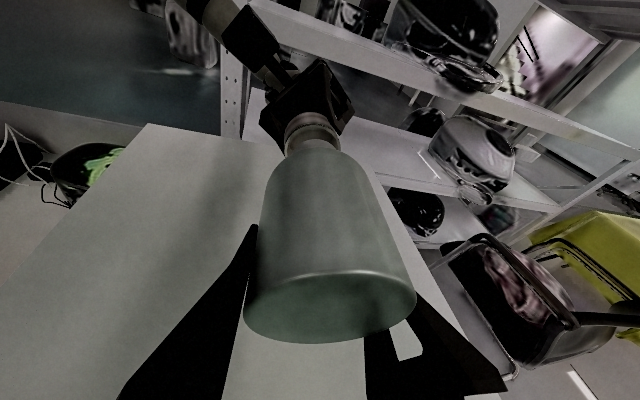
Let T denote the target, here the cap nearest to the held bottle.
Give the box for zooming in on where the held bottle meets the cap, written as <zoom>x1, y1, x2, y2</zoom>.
<zoom>130, 30, 470, 370</zoom>
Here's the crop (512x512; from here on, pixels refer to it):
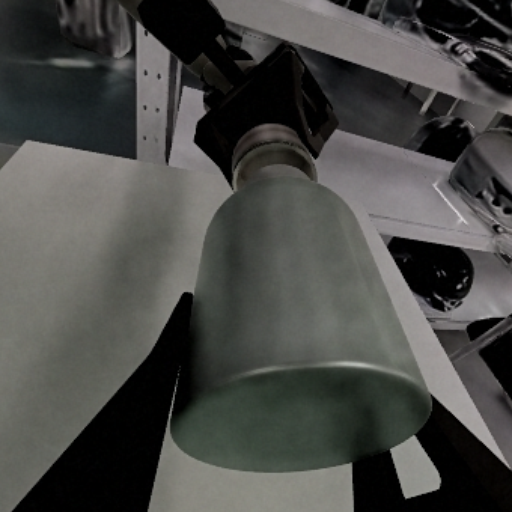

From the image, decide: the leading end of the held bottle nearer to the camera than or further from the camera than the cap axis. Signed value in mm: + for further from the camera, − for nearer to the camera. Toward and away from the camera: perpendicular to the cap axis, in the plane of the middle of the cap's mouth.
-0.2

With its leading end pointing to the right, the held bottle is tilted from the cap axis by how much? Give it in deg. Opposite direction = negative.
3

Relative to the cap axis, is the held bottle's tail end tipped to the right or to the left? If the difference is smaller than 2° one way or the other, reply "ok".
Left

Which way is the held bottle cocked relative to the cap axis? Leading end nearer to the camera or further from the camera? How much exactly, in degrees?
Further, 3°

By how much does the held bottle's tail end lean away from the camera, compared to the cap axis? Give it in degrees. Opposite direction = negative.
-3
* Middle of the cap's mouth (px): [275, 183]
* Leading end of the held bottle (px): [278, 199]
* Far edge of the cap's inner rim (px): [281, 214]
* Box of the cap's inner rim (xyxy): [236, 146, 313, 215]
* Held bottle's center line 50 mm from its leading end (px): [284, 257]
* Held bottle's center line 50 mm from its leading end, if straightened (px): [290, 261]
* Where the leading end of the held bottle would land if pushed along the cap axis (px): [275, 183]
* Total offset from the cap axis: 0.2 mm
